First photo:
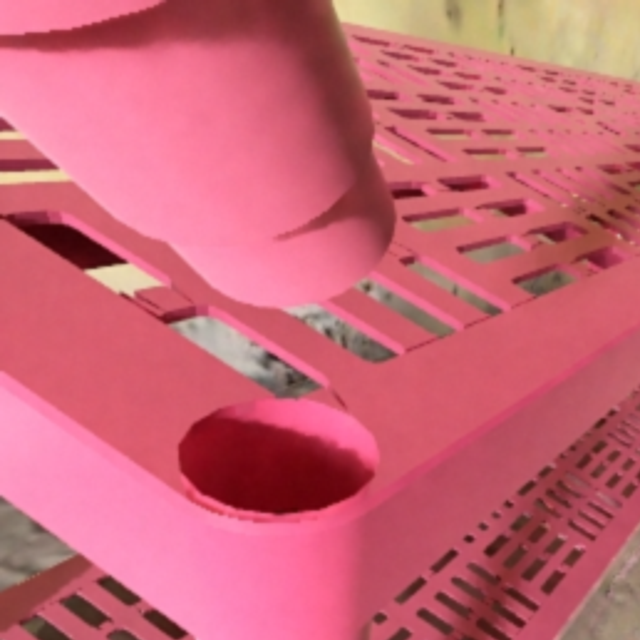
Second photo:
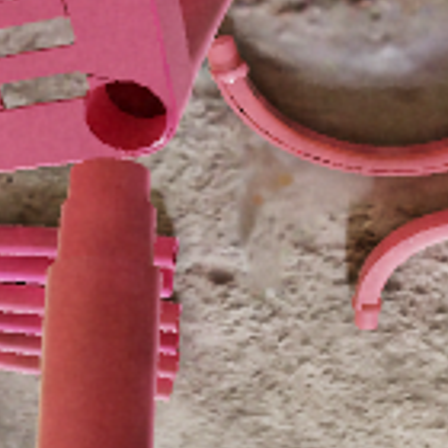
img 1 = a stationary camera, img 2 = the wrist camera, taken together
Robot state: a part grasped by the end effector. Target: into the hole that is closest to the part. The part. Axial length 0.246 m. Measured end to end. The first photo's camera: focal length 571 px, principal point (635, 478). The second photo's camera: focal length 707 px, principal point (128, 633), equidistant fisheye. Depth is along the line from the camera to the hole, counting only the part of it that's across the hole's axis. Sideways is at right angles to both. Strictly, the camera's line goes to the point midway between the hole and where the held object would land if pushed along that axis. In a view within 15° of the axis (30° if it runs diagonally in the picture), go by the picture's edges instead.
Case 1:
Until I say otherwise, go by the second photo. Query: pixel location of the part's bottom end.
(110, 174)

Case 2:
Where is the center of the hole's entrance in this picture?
(125, 116)

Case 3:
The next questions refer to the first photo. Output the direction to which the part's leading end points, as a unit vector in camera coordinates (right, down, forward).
[-0.06, 0.31, 0.95]

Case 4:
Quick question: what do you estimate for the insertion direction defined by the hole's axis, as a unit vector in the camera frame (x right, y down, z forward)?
[-0.35, 0.72, 0.60]

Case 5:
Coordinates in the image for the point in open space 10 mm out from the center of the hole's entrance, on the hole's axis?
(284, 387)

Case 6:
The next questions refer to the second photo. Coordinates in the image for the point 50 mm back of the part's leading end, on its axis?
(98, 386)

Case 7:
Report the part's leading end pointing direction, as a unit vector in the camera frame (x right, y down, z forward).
[0.05, -0.98, -0.20]

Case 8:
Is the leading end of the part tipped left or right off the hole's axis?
left

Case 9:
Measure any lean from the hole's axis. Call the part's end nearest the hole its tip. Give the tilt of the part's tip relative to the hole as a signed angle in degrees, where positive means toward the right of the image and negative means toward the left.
-20°

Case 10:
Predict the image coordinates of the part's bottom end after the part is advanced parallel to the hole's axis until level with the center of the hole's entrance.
(139, 119)

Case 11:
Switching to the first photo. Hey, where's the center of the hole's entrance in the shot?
(286, 452)

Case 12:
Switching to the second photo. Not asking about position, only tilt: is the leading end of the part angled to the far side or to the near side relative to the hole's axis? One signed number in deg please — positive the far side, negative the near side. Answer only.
-30

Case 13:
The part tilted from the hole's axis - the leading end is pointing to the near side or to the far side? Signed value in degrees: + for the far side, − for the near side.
-30

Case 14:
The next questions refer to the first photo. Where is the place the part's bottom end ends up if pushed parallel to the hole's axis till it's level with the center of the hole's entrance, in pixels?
(296, 470)

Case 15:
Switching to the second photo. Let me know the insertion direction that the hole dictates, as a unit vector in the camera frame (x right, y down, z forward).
[0.21, -0.90, 0.38]

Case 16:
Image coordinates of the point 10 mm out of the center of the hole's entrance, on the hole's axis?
(116, 132)

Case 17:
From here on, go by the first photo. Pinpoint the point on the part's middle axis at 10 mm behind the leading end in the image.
(226, 123)

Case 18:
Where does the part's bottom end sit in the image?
(294, 222)

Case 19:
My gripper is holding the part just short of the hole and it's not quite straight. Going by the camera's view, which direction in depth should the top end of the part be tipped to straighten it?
Away from the camera

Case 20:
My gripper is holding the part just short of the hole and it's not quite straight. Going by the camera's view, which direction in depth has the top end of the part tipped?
Toward the camera

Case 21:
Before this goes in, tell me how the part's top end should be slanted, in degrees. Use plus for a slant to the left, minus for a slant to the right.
-25°

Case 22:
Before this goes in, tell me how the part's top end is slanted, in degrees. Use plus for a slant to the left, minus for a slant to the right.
+25°
